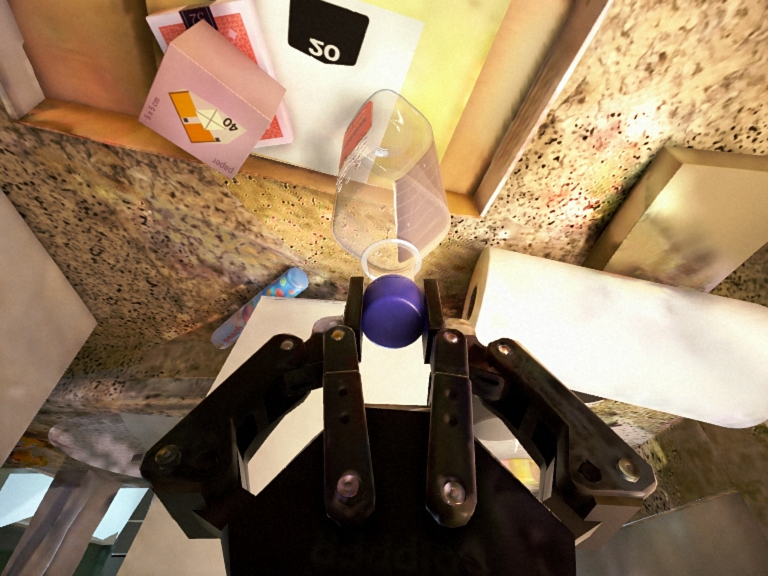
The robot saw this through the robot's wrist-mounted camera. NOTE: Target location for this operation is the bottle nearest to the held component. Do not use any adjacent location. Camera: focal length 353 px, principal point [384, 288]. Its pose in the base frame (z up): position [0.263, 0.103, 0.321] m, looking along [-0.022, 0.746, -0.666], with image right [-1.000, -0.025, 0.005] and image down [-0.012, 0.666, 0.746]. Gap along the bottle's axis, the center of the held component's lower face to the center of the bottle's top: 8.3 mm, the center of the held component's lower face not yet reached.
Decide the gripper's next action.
Tilt the held component's rear end 19° away from the camera, pivoting on its leading end. Then guide it straight on.

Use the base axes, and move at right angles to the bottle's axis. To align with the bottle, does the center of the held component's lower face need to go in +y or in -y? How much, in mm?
+y, 0.9 mm

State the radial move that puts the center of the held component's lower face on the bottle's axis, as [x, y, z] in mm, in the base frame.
[0.2, 0.9, 0.0]

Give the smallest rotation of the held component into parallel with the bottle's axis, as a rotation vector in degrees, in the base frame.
[-19, -1, 0]
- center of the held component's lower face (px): [392, 299]
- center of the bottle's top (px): [391, 288]
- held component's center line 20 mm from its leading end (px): [393, 322]
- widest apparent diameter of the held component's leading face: 59 px
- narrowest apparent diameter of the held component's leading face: 51 px
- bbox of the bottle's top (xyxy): [369, 272, 414, 302]
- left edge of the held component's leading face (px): [363, 300]
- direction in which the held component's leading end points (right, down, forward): [0.01, -0.49, 0.87]
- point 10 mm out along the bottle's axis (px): [392, 303]
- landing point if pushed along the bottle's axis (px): [392, 287]
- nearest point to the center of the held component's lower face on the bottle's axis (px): [392, 300]
